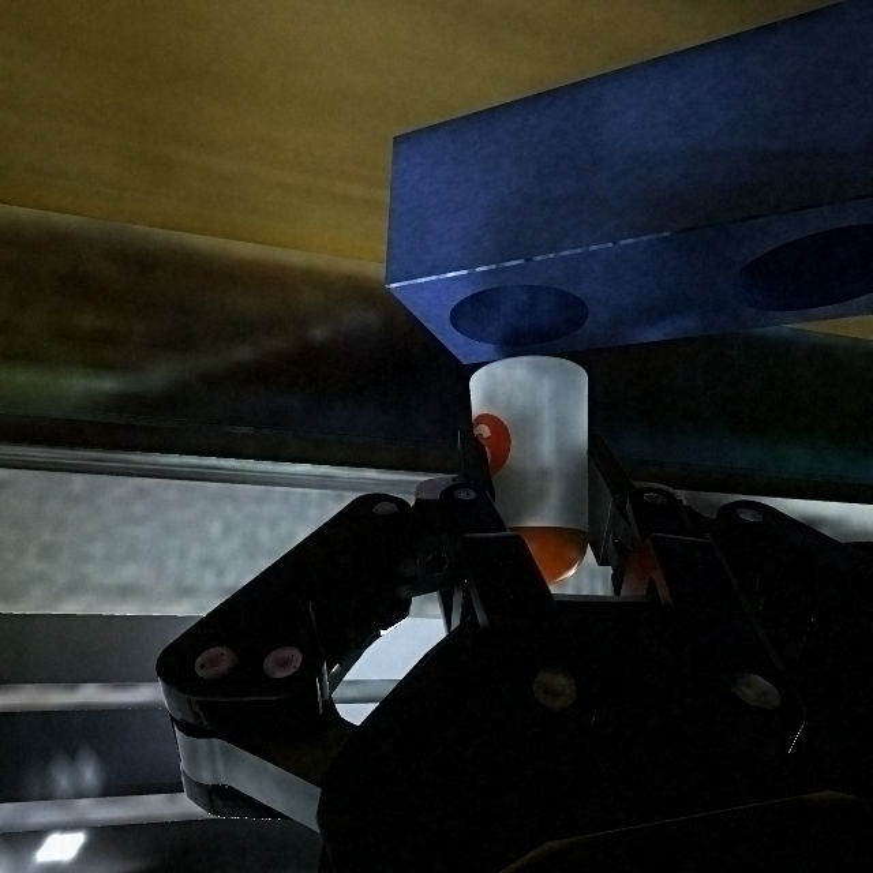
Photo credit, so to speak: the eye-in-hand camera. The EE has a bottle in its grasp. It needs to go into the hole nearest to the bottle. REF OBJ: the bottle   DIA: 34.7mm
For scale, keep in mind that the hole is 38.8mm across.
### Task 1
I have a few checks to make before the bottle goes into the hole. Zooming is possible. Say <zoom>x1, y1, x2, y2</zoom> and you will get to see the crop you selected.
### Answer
<zoom>290, 220, 670, 600</zoom>
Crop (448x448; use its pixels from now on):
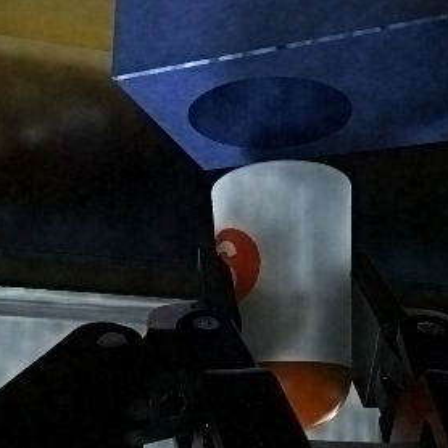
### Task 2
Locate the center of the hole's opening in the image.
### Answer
[268, 116]
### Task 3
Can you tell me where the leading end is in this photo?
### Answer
[280, 189]
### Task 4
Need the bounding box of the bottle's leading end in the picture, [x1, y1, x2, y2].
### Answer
[212, 158, 350, 214]
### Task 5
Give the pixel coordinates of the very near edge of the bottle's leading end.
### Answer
[280, 158]
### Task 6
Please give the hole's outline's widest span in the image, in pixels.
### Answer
164 px
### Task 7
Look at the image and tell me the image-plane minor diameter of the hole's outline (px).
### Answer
72 px
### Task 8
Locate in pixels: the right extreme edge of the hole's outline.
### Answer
[352, 113]
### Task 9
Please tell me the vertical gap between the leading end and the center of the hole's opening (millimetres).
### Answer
13.7 mm
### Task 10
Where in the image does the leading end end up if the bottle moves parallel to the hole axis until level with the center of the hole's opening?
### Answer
[279, 139]
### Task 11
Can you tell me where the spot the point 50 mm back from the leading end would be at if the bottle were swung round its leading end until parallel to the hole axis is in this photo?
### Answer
[281, 389]
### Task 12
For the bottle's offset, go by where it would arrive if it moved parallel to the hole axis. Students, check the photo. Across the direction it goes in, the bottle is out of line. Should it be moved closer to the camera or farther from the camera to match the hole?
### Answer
Closer
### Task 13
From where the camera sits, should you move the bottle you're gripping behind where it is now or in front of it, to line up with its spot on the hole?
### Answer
In front
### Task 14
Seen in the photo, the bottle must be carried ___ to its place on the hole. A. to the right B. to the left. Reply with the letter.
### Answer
B
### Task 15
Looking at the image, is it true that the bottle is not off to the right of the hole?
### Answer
No
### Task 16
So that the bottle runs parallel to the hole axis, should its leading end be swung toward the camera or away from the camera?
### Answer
Toward
